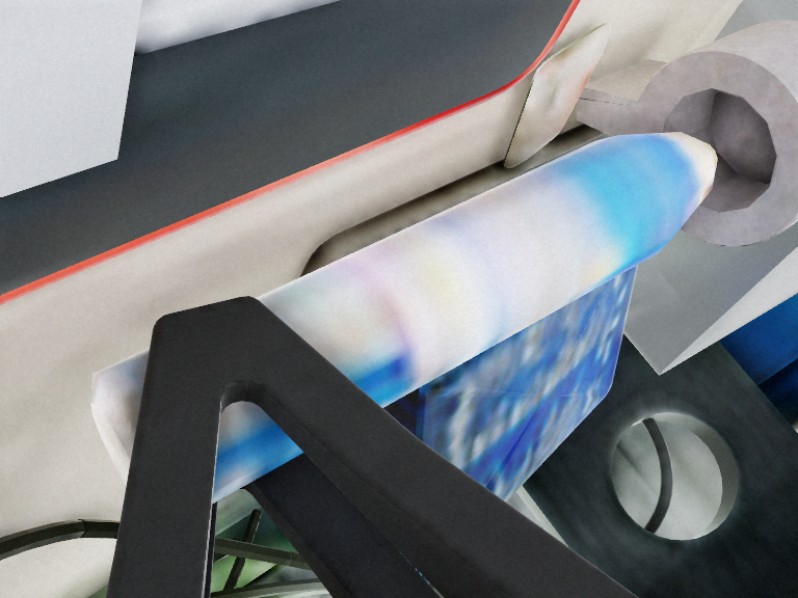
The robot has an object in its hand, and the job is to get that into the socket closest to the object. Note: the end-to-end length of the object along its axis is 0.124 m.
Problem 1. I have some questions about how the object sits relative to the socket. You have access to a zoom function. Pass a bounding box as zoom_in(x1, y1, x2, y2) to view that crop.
zoom_in(338, 10, 798, 470)
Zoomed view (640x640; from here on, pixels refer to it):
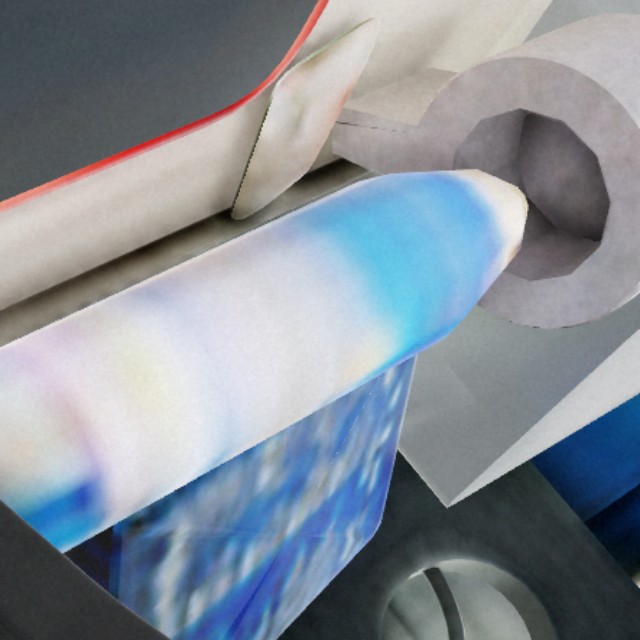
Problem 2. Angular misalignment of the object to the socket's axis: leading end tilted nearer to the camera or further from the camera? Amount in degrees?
8° nearer
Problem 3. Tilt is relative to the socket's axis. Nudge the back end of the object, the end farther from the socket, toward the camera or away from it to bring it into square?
Toward the camera
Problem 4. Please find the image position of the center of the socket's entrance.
(525, 197)
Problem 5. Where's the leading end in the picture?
(510, 203)
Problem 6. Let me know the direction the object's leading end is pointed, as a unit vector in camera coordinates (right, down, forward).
[0.80, -0.40, 0.44]
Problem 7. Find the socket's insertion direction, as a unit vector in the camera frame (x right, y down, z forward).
[0.73, -0.38, 0.56]
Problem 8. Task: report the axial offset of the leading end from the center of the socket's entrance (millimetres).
3
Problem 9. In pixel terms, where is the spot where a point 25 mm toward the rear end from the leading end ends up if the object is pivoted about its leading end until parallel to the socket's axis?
(406, 259)
